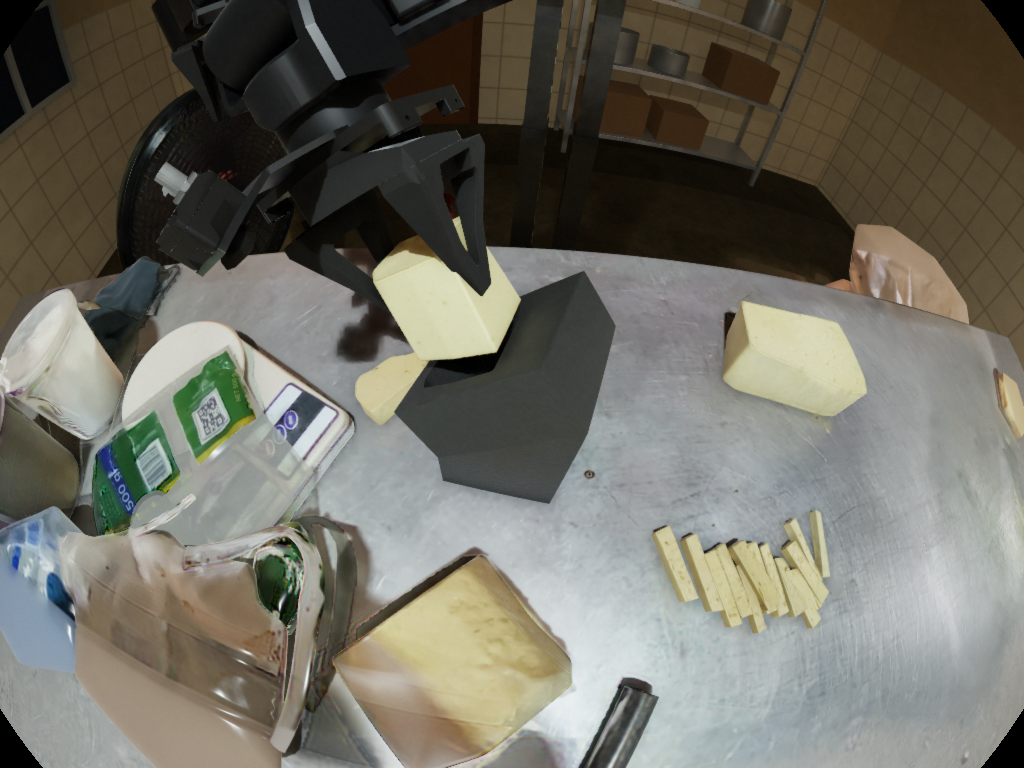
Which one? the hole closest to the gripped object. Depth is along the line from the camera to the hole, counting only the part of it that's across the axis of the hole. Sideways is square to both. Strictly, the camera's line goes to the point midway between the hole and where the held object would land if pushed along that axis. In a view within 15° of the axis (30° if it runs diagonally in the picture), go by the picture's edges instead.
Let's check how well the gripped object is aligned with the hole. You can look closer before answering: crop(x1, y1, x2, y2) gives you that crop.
crop(320, 170, 580, 430)
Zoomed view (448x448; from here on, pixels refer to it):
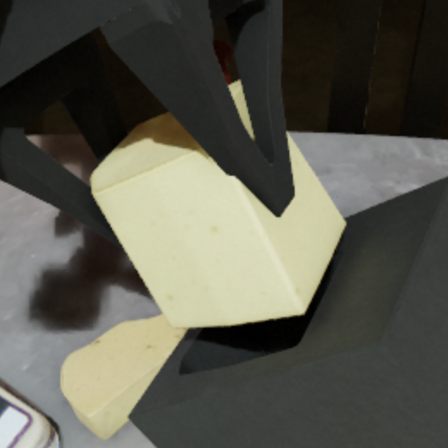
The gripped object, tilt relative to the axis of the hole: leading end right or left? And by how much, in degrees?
Left, 6°
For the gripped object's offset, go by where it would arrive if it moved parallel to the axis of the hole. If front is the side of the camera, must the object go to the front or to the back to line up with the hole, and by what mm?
To the front, 3 mm.
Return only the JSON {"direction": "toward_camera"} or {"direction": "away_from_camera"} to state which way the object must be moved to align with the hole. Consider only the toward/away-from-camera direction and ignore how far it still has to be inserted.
{"direction": "toward_camera"}
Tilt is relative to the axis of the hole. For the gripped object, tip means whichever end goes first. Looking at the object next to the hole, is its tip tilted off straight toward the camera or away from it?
Its tip is tilted off away from the camera.
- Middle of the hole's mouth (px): (254, 319)
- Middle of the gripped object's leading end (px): (253, 282)
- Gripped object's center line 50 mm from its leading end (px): (179, 158)
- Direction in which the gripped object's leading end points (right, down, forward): [0.42, 0.72, 0.55]
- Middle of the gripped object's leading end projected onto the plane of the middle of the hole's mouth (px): (269, 302)
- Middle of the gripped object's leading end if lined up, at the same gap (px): (238, 298)
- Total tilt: 9°
